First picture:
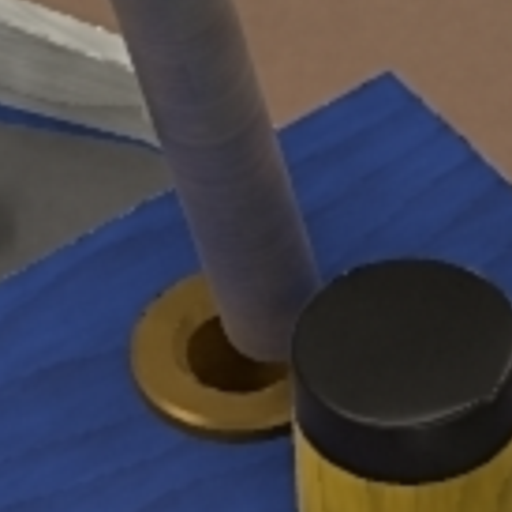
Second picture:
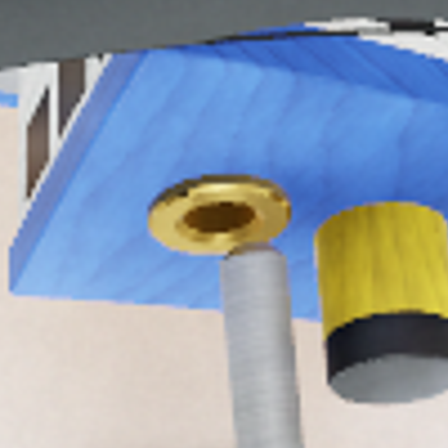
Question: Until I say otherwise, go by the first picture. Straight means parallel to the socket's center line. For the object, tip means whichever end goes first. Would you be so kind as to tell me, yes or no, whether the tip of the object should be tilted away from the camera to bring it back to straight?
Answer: No

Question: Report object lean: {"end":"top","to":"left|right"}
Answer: {"end":"top","to":"left"}

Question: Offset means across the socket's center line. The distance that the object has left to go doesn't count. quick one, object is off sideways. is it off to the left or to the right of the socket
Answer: to the right

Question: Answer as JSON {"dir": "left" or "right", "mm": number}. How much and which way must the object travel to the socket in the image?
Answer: {"dir": "left", "mm": 3}

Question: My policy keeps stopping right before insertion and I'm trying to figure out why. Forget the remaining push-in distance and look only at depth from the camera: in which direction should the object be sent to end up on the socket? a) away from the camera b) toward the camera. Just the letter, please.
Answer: a
